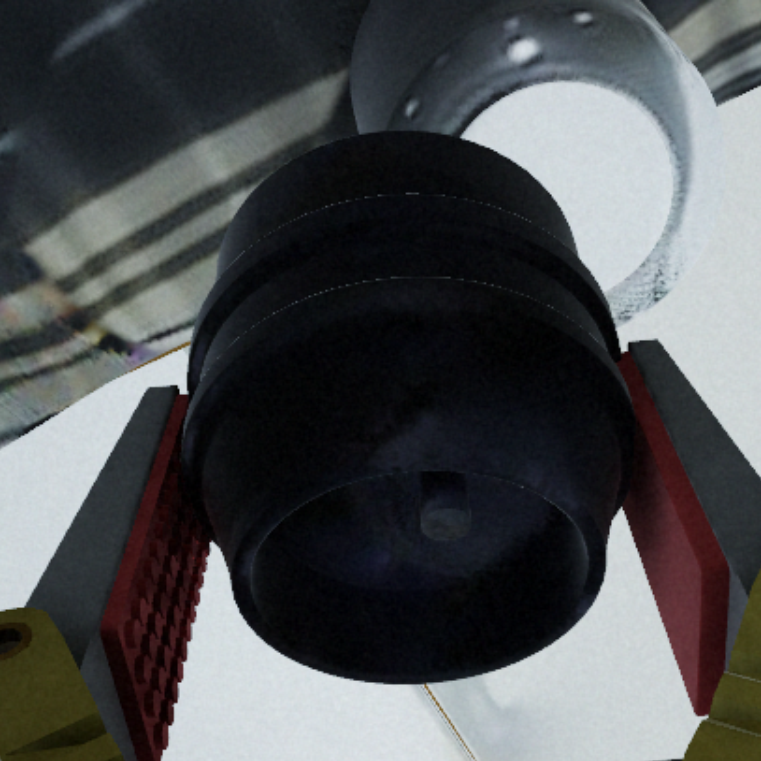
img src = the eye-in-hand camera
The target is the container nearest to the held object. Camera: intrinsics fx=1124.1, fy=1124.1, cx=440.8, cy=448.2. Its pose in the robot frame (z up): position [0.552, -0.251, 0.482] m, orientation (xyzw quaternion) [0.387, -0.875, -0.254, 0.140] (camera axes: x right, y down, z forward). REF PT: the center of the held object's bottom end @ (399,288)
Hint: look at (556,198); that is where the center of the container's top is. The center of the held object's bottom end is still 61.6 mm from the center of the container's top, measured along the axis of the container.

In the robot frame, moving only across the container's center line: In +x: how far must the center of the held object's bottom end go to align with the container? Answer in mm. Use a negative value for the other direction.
-29.7
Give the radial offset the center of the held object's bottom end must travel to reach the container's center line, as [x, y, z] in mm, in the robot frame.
[-29.7, -20.4, 0.0]
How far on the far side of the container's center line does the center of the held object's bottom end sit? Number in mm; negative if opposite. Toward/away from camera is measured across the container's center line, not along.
-16.1
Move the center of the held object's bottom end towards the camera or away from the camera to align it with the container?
Away
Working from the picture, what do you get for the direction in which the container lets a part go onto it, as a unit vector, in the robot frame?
[0.00, 0.00, -1.00]
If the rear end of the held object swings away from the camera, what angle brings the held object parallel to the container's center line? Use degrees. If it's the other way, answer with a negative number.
-13.1
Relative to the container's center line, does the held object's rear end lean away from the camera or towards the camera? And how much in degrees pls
13.1 degrees away
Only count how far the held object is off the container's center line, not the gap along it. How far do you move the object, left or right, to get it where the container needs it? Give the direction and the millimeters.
32.2 mm right
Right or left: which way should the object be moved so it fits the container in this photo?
right
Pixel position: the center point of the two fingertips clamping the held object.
(409,420)
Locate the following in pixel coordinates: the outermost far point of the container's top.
(579,330)
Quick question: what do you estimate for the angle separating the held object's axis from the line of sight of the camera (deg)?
38.6
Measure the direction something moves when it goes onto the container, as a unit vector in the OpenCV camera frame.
[-0.05, -0.55, 0.83]
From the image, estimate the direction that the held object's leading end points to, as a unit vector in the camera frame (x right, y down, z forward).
[-0.07, -0.73, 0.68]
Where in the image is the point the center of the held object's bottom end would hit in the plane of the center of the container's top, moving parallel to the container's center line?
(394,161)
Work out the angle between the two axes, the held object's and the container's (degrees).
13.1
